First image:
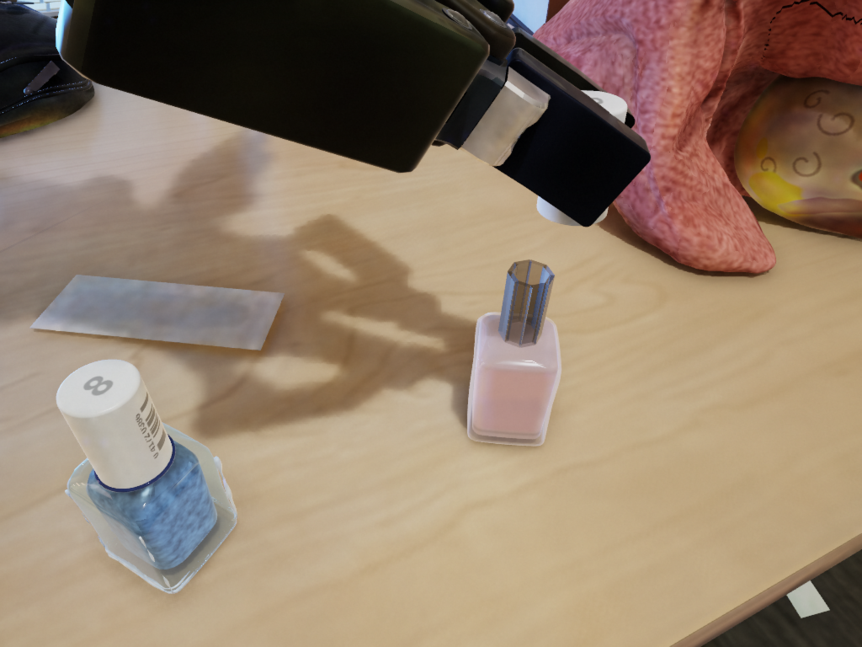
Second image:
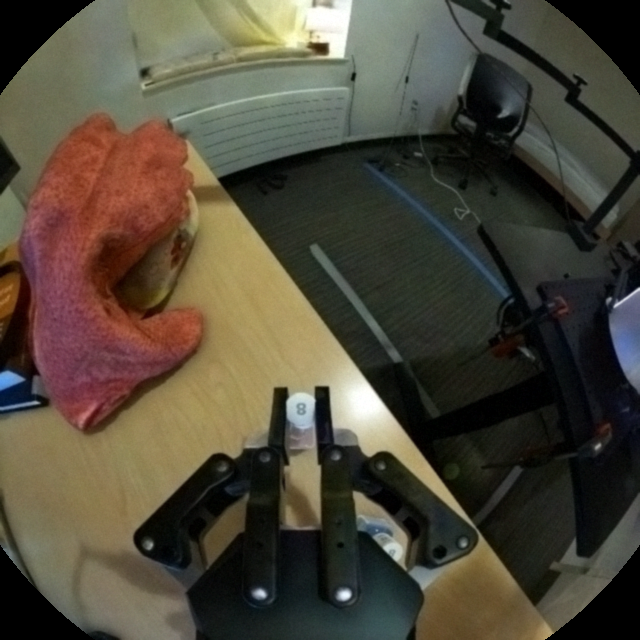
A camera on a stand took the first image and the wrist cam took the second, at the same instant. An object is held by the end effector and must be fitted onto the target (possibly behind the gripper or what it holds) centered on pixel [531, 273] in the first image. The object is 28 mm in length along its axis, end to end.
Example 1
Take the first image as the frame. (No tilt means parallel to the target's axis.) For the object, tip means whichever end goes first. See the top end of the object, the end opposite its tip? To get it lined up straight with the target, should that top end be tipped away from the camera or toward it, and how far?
Toward the camera, 3 degrees.
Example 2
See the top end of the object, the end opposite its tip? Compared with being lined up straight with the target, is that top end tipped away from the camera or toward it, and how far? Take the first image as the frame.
Away from the camera, 3 degrees.
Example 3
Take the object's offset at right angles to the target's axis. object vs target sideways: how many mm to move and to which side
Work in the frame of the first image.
7 mm, left
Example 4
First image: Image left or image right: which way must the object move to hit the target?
Image left
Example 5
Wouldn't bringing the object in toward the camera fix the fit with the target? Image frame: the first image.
No
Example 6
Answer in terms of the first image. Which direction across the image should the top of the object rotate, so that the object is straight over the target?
Right
